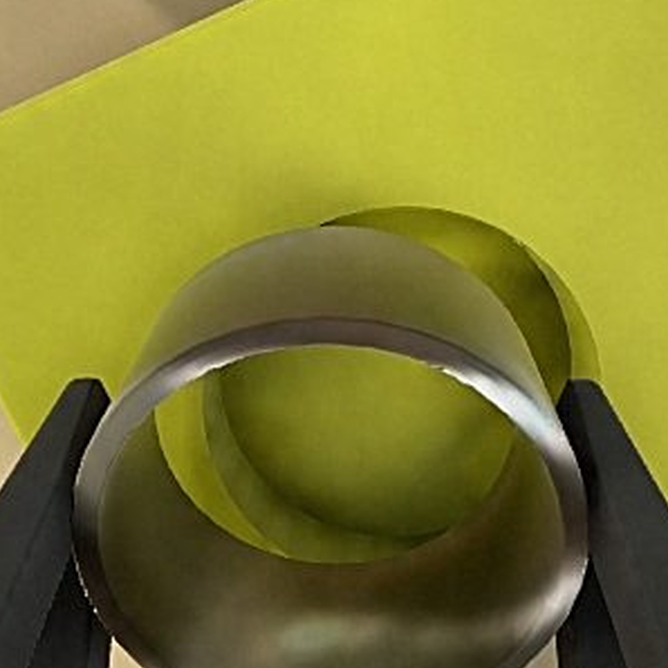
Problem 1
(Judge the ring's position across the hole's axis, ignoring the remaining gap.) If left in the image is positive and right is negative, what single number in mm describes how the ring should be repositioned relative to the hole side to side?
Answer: -9.6 mm

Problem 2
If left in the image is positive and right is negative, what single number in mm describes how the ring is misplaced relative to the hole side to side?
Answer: +9.6 mm

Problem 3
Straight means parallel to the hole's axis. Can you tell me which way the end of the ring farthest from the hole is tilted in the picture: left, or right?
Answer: Left

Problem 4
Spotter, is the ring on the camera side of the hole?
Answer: Yes

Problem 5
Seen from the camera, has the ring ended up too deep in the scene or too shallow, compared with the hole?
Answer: Too shallow

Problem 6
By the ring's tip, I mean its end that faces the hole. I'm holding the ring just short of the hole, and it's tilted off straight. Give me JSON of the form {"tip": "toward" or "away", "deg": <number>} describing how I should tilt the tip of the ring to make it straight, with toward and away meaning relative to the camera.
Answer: {"tip": "away", "deg": 11}
